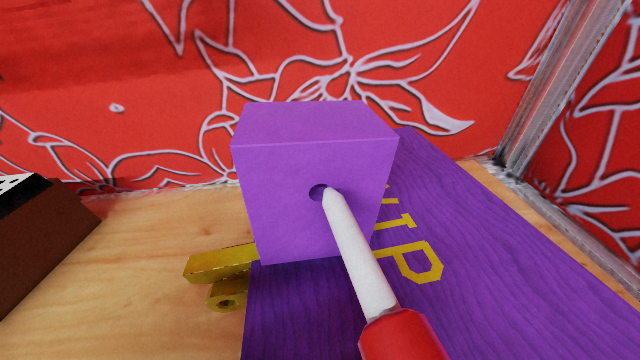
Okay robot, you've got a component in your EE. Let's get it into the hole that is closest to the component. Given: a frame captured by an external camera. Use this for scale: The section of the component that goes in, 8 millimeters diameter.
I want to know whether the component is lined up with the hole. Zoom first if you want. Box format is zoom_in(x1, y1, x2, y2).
zoom_in(270, 140, 410, 280)
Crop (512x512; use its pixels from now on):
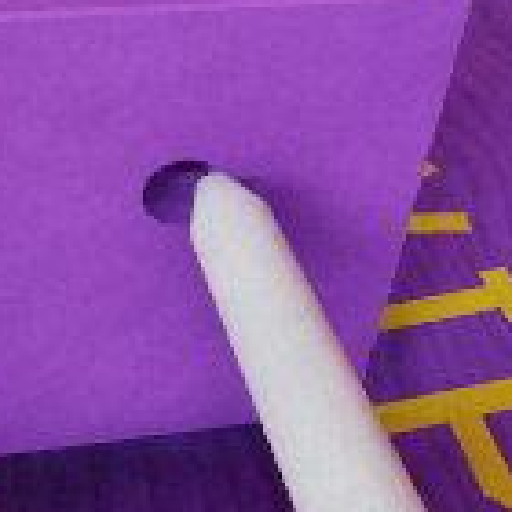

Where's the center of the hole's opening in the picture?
(184, 193)

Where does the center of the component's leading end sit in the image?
(213, 185)

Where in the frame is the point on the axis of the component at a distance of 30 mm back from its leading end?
(335, 457)

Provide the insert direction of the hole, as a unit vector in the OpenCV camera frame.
[-0.16, -0.61, 0.78]

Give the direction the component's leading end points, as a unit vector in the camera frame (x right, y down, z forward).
[-0.26, -0.61, 0.75]

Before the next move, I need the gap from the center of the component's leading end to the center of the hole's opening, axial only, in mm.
5 mm

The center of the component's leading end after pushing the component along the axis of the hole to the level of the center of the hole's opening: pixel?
(204, 154)

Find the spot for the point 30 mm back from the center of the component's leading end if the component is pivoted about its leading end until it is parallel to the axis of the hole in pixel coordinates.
(294, 462)

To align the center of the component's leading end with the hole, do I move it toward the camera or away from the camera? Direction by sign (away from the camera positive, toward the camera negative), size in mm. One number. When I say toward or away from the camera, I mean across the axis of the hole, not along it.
5

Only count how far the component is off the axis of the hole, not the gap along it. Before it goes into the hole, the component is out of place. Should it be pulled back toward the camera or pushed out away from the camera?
Pushed out

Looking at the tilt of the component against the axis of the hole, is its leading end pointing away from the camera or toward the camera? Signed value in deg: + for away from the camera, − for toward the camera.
-2

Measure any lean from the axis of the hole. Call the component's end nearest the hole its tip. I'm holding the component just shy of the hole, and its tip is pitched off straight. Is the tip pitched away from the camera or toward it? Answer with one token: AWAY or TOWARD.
TOWARD

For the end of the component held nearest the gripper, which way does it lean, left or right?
right

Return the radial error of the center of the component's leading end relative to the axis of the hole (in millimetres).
6 mm
